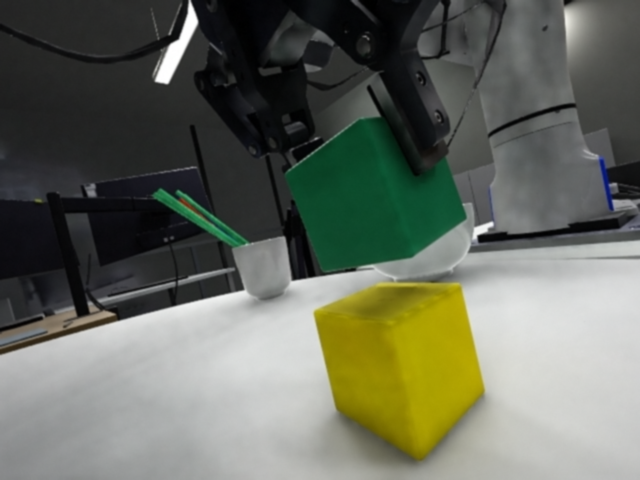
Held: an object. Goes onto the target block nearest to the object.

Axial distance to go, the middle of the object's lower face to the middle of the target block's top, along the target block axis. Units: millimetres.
21.3 mm

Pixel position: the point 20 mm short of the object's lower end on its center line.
[377, 206]

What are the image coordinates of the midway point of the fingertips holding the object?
[382, 193]

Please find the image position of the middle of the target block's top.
[383, 296]

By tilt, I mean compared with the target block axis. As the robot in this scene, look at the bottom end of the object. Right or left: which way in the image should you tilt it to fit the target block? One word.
left

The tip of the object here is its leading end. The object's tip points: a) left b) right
b

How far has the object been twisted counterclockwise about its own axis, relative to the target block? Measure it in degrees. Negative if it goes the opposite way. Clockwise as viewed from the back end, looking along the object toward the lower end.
5

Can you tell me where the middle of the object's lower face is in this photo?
[393, 247]

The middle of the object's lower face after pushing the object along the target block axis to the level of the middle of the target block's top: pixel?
[403, 292]

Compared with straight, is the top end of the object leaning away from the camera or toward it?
Toward

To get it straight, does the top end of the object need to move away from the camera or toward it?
Away

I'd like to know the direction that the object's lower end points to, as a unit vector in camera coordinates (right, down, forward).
[0.36, 0.93, 0.05]

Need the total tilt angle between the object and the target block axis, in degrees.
8

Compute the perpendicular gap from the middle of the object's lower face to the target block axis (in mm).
9.5
